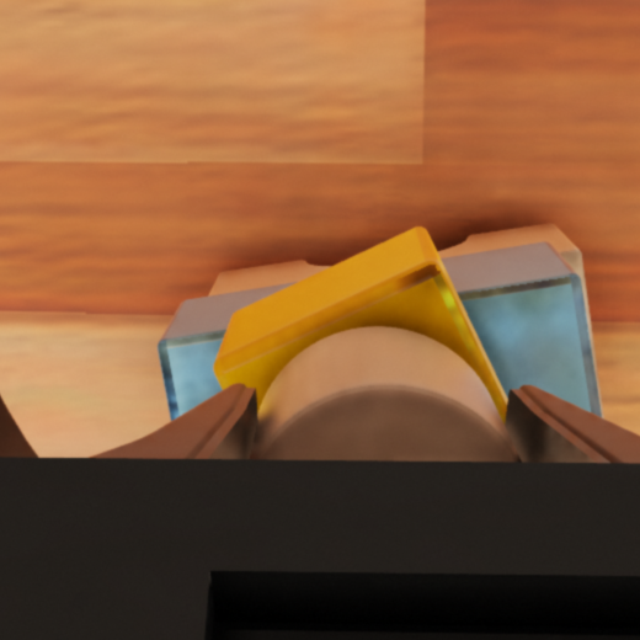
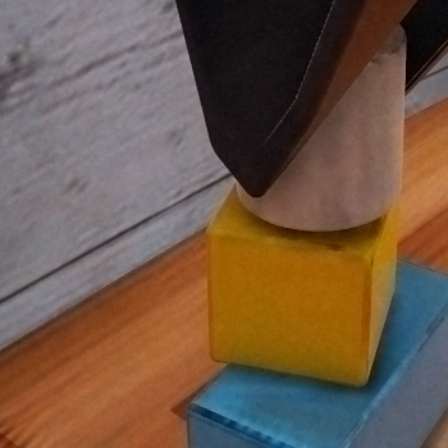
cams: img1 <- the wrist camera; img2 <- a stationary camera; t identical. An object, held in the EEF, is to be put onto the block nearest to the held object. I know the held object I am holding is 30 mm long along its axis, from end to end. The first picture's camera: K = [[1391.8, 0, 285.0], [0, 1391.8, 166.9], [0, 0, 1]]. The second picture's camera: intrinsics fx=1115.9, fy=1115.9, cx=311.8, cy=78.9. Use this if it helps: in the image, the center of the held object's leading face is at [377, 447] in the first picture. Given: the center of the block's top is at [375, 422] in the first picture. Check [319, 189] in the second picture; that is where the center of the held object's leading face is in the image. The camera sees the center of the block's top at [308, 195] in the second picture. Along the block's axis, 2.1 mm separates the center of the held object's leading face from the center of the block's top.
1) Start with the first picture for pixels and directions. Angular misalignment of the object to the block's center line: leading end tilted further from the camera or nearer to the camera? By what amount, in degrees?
2° further

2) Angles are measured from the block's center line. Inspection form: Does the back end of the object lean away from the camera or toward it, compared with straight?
The back end leans 2° toward the camera.

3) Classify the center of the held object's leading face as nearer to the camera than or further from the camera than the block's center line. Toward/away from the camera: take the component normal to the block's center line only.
further

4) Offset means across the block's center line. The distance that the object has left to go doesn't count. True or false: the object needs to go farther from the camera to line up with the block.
False

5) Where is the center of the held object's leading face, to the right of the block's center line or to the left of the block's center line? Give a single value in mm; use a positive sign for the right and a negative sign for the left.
0.0
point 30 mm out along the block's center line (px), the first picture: [381, 513]
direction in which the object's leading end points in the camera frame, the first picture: [0.04, -0.07, 1.00]
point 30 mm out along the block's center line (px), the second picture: [310, 42]
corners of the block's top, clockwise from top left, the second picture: [253, 144], [402, 165], [372, 255], [203, 228]
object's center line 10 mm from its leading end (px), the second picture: [318, 139]
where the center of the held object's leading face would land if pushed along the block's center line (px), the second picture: [318, 199]
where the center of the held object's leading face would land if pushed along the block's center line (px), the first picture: [376, 442]
